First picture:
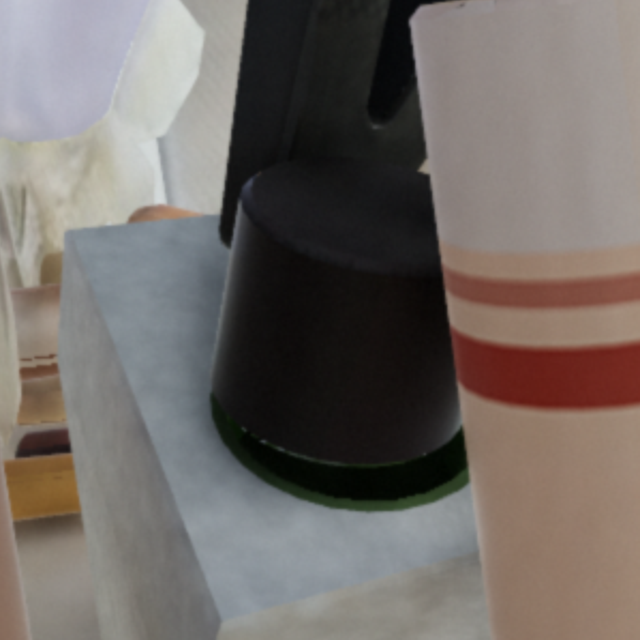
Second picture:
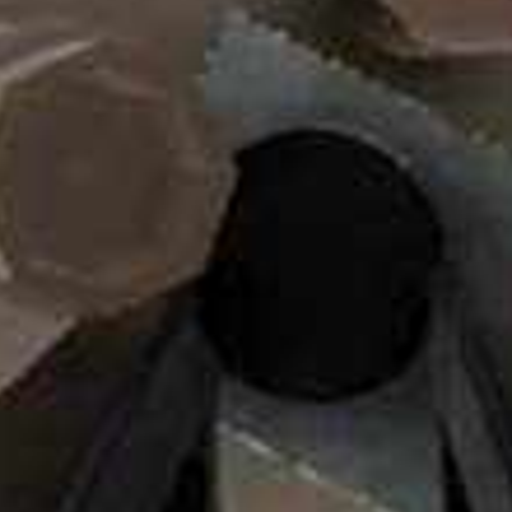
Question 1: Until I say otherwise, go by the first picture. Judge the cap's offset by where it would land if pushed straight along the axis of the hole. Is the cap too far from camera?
No
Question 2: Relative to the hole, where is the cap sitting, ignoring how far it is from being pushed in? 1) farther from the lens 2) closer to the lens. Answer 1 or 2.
2
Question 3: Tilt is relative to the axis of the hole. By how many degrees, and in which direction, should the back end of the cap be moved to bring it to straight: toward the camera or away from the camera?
8.3°, toward the camera
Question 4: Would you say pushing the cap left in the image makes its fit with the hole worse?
Yes
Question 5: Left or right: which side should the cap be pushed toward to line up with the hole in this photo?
right
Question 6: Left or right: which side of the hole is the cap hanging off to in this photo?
left
